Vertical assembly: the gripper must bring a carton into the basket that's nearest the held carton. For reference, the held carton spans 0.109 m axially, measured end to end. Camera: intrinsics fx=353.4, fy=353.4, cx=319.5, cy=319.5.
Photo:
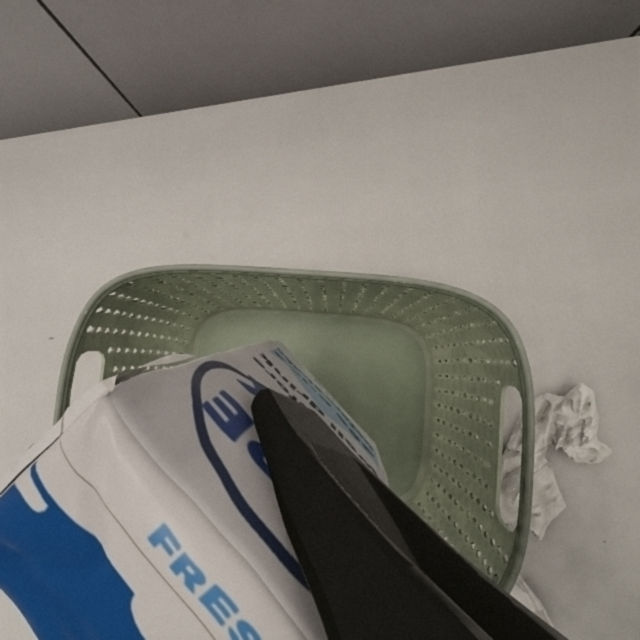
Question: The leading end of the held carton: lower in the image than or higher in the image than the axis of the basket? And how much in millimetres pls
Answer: 11 mm higher

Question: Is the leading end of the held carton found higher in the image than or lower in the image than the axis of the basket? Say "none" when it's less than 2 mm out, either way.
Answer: higher

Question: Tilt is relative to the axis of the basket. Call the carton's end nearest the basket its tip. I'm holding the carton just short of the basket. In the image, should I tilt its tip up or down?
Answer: Down

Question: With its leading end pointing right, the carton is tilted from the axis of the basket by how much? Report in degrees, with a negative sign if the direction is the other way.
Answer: 1

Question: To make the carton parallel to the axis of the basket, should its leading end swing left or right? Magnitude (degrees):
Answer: 1 deg left
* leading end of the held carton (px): (298, 418)
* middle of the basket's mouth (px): (282, 441)
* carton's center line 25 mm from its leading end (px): (287, 437)
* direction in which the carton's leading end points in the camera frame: [0.10, -0.01, 0.99]
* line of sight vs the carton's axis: 18 deg
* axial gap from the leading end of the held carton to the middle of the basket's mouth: 3 mm
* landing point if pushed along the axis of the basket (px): (299, 417)
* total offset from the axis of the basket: 13 mm
